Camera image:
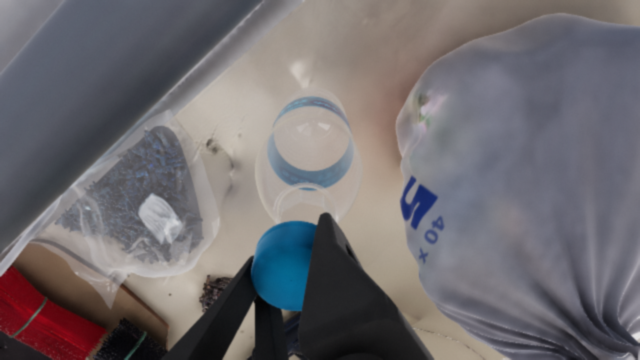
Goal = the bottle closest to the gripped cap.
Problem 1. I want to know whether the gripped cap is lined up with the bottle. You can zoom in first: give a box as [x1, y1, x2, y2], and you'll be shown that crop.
[220, 180, 360, 320]
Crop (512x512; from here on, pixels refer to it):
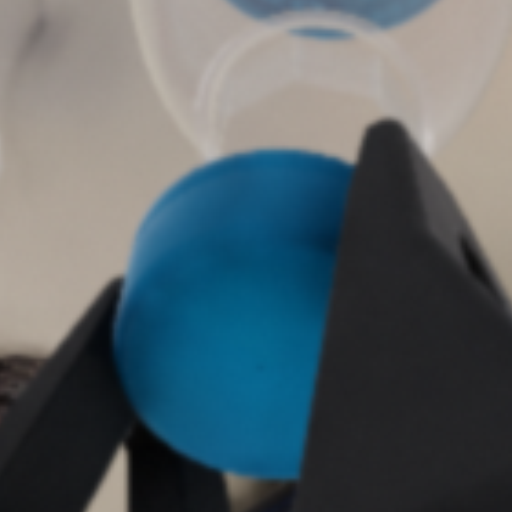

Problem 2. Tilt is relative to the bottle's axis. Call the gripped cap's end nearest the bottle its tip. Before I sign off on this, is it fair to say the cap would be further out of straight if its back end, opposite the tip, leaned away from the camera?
Yes

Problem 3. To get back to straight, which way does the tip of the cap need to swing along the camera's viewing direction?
Away from the camera

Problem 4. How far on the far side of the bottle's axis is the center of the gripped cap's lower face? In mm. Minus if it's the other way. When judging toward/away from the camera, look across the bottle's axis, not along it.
+2.3

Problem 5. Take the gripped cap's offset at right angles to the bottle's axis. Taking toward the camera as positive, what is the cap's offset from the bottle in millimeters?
-2.3 mm

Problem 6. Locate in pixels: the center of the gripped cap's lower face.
[283, 275]

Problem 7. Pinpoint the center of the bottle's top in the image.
[311, 173]

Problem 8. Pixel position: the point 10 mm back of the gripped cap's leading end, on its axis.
[277, 337]

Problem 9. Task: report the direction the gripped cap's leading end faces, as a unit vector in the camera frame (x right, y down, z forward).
[0.01, -0.46, 0.89]

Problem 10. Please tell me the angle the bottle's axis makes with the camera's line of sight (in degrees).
28°

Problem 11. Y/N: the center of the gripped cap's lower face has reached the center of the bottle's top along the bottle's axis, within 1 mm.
No

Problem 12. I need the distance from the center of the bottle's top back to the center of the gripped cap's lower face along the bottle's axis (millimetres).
19.2 mm

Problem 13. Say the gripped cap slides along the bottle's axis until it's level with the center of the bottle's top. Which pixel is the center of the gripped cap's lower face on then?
[292, 188]

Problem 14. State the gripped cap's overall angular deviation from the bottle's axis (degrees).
6°
